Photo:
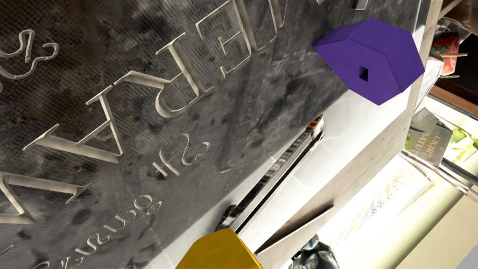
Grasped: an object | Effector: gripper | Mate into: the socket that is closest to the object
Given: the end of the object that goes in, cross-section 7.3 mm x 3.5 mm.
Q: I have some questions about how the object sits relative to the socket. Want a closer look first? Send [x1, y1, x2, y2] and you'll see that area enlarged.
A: [250, 10, 430, 190]
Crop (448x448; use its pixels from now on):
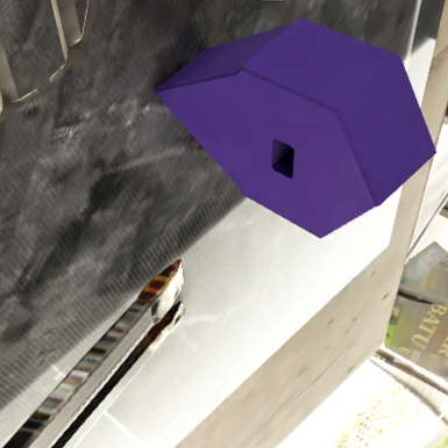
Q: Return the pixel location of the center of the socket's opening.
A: [282, 158]
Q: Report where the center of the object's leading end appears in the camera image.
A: [181, 269]
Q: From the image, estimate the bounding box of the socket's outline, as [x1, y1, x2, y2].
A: [271, 137, 294, 179]
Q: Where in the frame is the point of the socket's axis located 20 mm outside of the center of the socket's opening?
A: [211, 221]
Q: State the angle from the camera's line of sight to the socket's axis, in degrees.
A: 57
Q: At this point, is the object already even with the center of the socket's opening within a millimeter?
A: no
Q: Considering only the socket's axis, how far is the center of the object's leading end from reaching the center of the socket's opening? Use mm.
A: 32.6 mm
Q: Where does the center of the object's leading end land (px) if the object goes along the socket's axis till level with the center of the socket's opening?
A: [301, 163]
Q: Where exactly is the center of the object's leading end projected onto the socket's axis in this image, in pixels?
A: [165, 262]
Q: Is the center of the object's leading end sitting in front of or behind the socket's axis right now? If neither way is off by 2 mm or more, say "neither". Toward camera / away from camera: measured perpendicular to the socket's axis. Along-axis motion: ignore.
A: in front
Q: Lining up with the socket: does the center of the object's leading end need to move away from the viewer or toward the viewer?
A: away
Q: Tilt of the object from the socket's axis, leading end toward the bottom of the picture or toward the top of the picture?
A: up
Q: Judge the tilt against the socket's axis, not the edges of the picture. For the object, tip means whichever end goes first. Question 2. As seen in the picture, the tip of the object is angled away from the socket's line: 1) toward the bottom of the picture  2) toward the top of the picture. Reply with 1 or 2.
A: 2
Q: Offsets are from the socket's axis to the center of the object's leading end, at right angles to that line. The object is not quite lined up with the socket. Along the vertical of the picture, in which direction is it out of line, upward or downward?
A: Downward
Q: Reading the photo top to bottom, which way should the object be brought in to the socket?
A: Toward the top
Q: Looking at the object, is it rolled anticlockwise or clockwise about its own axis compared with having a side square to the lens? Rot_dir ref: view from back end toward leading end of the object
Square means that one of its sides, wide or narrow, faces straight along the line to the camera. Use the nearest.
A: anticlockwise
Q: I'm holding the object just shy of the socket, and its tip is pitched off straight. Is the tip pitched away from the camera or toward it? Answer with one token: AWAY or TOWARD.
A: AWAY
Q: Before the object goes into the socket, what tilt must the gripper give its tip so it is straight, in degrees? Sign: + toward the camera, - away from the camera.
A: +6°
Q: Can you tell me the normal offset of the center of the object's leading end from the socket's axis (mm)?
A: 4.6
